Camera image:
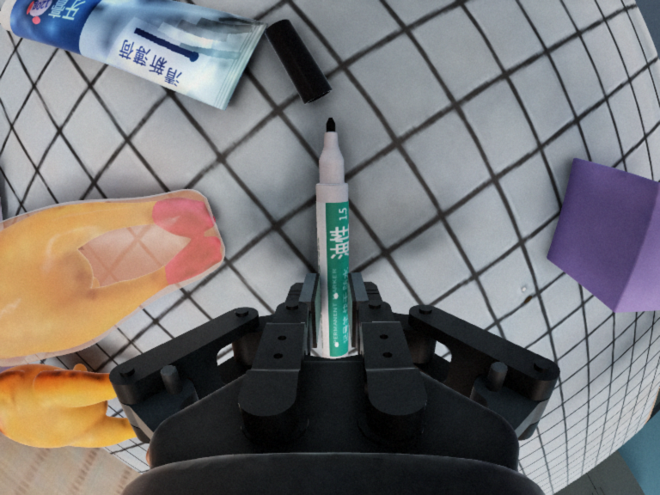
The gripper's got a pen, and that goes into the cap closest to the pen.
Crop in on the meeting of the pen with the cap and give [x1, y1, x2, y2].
[280, 70, 390, 180]
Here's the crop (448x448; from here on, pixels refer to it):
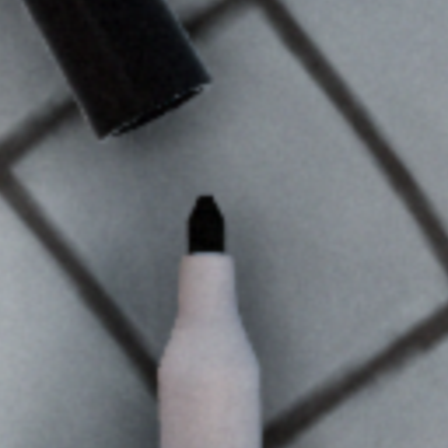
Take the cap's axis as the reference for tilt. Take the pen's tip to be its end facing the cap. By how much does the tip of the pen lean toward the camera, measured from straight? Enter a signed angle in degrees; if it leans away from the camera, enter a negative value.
-9°
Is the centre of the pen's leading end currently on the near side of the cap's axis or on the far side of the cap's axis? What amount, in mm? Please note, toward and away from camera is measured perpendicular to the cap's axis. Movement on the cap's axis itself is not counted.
Hard to tell from this view: somewhere between 10.0 mm to the near side and 10.0 mm to the far side. I'd look again from closer, or from another side.
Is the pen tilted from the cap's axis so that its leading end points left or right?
Right
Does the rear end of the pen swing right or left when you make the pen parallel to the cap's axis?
Right
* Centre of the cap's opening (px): [157, 112]
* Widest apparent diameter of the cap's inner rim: 104 px
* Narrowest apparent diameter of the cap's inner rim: 9 px
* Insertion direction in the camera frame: [-0.47, -0.81, -0.34]
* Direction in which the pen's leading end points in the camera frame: [-0.02, -0.96, -0.27]
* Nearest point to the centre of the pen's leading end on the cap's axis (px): [204, 196]
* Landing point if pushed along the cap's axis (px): [158, 111]
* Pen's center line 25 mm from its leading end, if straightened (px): [306, 383]
